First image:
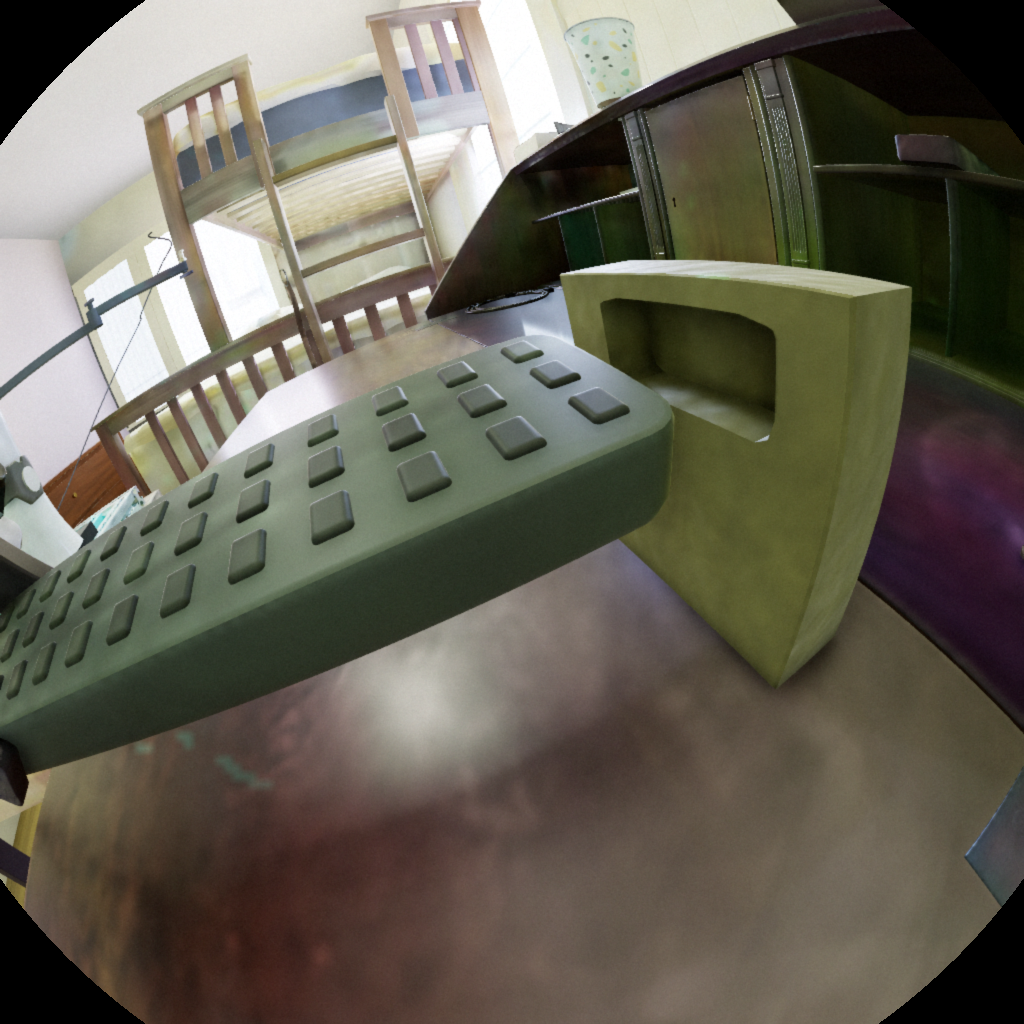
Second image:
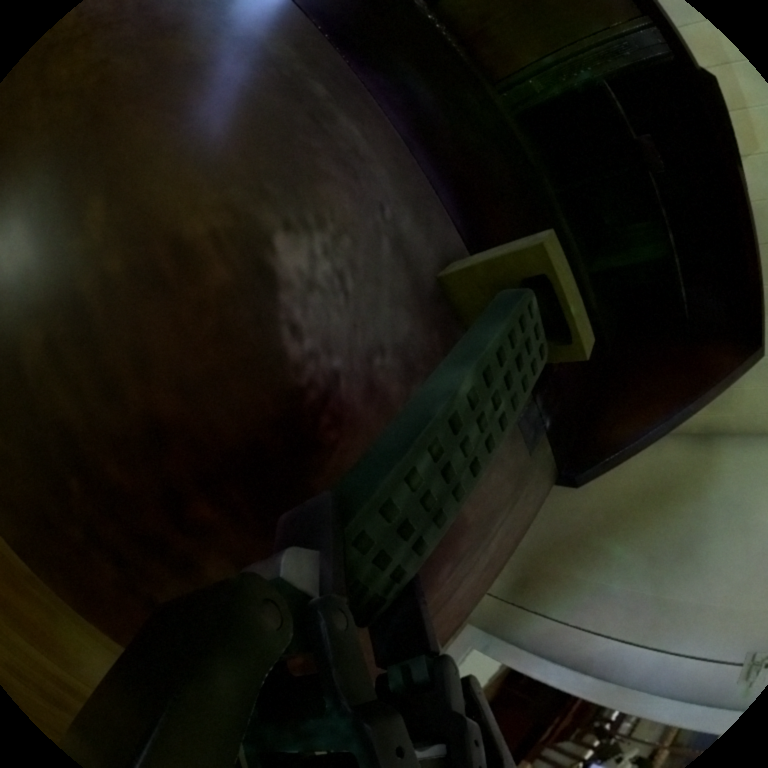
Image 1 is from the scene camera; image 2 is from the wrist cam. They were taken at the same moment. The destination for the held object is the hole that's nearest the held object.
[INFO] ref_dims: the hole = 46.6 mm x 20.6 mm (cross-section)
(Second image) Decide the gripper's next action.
Turn the held object 9° counterclockwise, as seen from its tail end. Move the held object 6.8 mm right and 1.7 mm toward the camera. Then slide it straight in.

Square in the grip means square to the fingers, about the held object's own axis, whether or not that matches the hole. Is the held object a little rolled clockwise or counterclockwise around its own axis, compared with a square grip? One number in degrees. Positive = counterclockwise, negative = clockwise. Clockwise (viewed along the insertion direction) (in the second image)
-7

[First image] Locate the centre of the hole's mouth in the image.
(674, 357)

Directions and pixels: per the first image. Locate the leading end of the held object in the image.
(608, 402)

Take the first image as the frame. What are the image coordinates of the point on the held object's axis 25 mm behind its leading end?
(482, 451)

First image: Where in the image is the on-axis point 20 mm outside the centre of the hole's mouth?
(583, 387)

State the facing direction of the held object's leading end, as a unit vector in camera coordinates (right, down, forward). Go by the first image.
[0.90, -0.40, 0.18]

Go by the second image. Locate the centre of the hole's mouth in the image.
(546, 312)

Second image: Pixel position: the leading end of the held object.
(528, 321)

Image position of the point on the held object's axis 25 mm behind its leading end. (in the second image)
(511, 347)

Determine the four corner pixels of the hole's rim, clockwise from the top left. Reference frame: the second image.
(515, 280), (547, 272), (574, 344), (544, 347)

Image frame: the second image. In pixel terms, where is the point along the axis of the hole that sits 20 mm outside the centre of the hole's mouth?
(536, 331)

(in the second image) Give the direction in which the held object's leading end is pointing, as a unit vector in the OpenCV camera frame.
[0.61, -0.65, 0.46]

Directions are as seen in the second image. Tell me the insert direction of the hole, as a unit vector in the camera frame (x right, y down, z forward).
[0.60, -0.65, 0.46]

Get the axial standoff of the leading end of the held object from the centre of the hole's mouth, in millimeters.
13.5

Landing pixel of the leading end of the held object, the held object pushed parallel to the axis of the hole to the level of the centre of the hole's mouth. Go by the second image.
(535, 308)

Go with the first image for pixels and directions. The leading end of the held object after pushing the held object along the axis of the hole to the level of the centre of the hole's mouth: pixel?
(664, 382)

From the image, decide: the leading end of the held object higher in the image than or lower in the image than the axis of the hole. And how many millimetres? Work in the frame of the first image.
3.9 mm lower

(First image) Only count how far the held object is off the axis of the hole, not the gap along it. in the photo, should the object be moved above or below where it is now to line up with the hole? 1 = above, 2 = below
1
